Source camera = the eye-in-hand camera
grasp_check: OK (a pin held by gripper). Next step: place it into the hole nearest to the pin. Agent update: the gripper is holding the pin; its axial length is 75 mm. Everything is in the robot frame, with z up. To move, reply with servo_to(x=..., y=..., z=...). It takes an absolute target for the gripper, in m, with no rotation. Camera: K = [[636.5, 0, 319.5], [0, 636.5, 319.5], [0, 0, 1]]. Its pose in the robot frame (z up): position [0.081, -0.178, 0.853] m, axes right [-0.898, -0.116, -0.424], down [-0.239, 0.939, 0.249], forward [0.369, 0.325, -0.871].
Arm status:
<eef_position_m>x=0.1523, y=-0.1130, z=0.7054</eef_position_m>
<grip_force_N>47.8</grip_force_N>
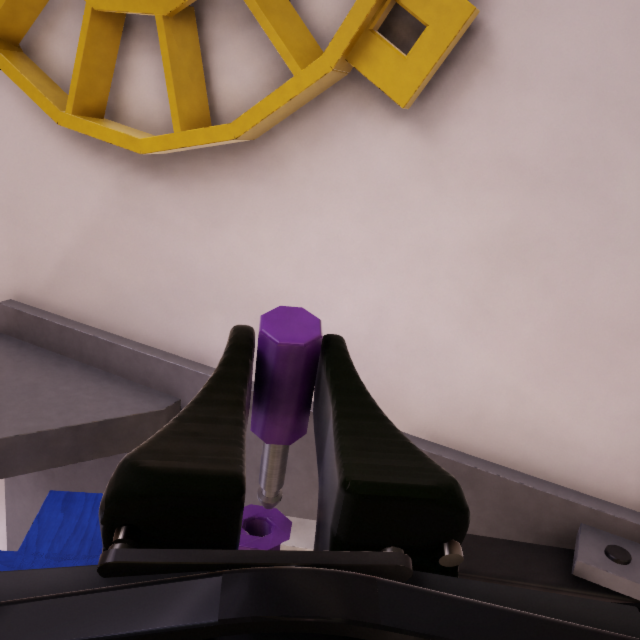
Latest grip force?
47.8 N
